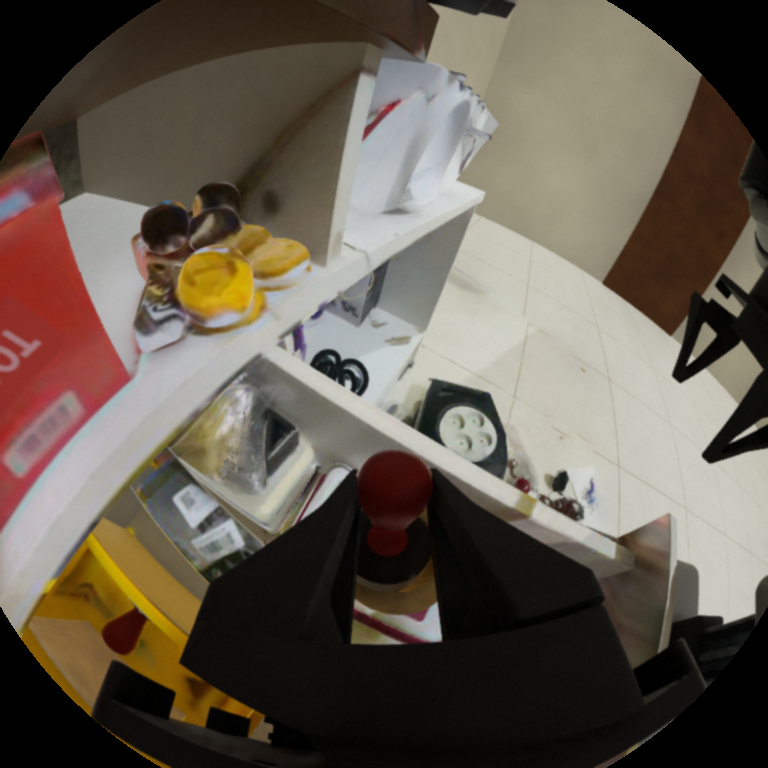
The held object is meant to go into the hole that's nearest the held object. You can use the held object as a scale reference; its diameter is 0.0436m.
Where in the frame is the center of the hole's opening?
x=400, y=550

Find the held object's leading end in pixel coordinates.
x=385, y=552

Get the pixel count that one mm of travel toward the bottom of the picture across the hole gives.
1.7

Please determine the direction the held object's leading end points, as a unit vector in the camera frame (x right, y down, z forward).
[-0.05, 0.82, 0.58]

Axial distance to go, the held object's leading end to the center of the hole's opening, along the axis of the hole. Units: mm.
8.9 mm

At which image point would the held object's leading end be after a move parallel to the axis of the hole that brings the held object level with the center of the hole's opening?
x=382, y=554

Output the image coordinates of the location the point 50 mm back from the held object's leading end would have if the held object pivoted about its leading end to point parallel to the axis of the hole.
x=415, y=531

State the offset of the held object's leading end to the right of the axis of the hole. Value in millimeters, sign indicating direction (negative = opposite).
-10.2

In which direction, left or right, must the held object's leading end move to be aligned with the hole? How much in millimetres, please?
right, 10.2 mm

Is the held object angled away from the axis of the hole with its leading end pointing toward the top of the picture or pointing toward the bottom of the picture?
down

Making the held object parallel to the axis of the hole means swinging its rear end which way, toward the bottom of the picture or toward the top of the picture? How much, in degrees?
down, 14°

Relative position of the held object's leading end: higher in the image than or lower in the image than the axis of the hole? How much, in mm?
lower, 2.5 mm

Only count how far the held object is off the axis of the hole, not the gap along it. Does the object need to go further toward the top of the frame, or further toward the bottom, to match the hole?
Further toward the top

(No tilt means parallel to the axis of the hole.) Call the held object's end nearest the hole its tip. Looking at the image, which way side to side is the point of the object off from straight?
Right

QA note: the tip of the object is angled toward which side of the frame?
Right
